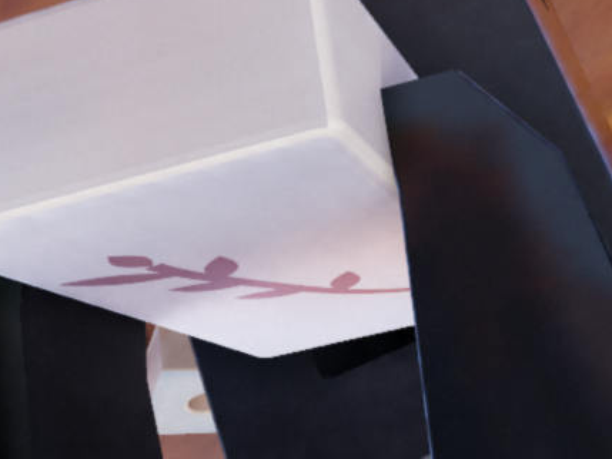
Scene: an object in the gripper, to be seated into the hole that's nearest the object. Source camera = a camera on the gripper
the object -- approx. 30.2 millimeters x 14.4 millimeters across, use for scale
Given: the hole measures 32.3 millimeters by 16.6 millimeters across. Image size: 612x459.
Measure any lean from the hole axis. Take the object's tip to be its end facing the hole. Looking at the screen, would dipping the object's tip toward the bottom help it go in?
No

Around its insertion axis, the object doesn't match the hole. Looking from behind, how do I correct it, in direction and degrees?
Counter-clockwise by 11°

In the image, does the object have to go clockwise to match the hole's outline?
No.

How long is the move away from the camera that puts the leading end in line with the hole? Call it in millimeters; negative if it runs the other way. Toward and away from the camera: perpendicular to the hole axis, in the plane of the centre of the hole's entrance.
-1

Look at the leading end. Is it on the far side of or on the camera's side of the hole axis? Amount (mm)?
Far side, 1 mm

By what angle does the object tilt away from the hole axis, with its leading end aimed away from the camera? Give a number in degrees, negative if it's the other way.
1
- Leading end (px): (378, 268)
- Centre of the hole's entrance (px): (416, 263)
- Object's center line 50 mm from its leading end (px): (173, 133)
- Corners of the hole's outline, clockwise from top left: (278, 255), (510, 144), (567, 272), (322, 383)
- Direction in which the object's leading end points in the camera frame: [0.29, 0.37, 0.88]
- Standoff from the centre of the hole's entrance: 10 mm
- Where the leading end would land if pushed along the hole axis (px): (405, 276)
